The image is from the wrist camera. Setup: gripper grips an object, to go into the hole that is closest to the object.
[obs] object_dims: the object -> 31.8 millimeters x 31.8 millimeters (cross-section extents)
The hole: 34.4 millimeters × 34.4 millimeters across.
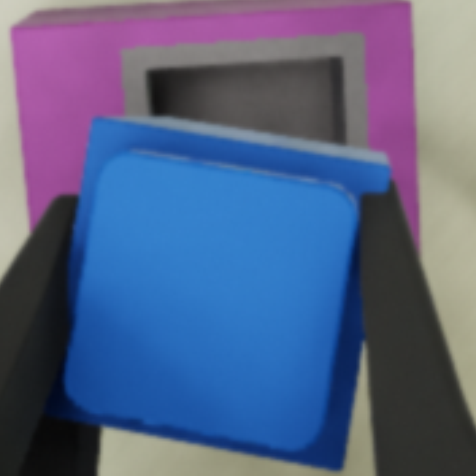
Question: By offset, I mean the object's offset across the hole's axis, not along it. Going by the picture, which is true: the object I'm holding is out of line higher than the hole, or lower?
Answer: lower

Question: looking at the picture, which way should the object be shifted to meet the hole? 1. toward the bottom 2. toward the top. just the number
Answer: 2

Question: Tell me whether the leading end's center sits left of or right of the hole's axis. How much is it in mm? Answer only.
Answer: Left, 1.7 mm

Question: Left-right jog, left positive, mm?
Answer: -1.7 mm

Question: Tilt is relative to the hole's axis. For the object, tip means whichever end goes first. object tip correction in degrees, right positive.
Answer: -10

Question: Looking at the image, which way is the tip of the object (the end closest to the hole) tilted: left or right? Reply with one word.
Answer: right

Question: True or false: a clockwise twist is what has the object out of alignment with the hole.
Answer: True

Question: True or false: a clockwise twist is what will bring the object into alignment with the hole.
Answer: False

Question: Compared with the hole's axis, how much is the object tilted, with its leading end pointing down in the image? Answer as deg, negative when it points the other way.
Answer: 11

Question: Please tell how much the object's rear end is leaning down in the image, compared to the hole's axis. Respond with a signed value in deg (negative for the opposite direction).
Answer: -11

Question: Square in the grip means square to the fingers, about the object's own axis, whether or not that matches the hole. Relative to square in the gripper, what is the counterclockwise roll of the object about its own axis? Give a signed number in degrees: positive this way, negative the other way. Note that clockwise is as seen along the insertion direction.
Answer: -11
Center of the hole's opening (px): [250, 159]
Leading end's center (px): [256, 247]
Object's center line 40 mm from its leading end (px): [212, 294]
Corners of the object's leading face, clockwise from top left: [163, 116], [387, 153], [351, 381], [126, 339]
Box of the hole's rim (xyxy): [144, 56, 351, 261]
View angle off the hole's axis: 13°
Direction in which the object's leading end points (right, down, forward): [0.09, 0.02, 1.00]
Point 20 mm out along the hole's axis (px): [258, 188]

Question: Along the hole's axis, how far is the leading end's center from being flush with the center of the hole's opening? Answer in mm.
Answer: Hard to tell when looking along the axis: probably 26 to 45 mm. A side view would help.
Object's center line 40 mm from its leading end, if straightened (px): [282, 366]
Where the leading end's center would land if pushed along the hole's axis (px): [240, 177]
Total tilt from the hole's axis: 15°
